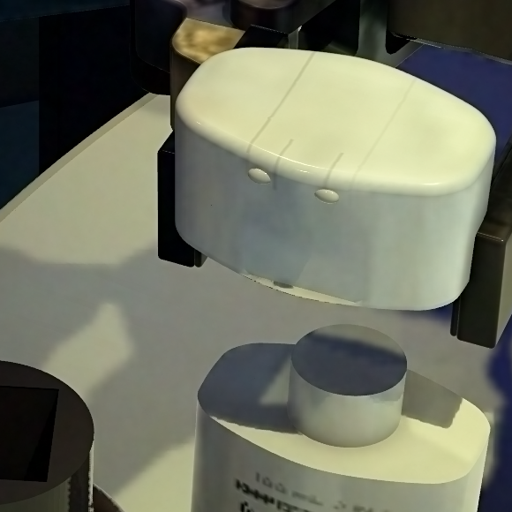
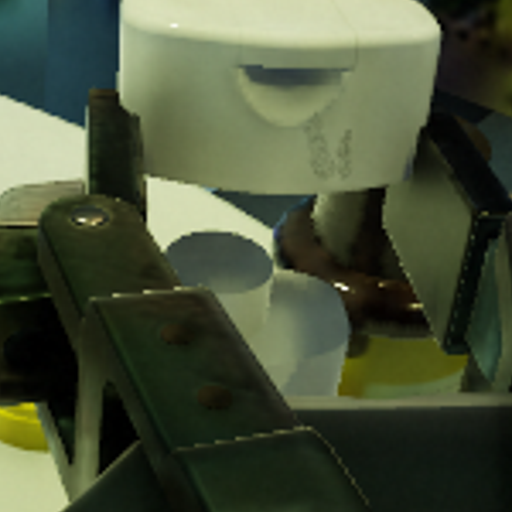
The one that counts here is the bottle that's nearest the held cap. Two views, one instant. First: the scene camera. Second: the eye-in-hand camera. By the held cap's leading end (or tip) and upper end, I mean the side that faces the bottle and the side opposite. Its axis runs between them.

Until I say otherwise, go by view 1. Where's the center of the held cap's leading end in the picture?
(328,236)
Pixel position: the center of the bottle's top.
(349,359)
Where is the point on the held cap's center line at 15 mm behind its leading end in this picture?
(332,157)
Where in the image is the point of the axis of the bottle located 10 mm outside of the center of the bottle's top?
(354,308)
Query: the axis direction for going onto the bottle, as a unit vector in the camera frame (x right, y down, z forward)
[-0.09, 0.78, 0.62]
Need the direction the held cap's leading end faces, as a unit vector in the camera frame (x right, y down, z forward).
[-0.06, 0.75, 0.66]
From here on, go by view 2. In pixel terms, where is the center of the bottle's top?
(218,260)
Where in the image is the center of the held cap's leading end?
(267,149)
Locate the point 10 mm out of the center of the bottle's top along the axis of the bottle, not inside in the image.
(224,208)
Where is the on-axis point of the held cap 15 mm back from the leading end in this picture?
(277,57)
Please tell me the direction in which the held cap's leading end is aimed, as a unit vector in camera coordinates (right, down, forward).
[-0.02, 0.93, 0.36]
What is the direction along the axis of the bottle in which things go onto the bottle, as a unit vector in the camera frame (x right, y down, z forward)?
[-0.01, 0.91, 0.41]
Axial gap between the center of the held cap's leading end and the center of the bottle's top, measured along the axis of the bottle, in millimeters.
21.1 mm
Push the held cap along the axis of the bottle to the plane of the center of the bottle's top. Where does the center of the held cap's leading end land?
(253,264)
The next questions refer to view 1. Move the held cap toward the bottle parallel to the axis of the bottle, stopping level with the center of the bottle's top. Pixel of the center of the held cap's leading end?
(317,345)
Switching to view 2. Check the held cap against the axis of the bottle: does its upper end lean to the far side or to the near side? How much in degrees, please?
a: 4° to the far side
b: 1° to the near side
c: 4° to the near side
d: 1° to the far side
a
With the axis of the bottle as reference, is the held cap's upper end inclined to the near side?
No
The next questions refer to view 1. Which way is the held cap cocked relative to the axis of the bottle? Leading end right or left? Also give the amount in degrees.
1° right
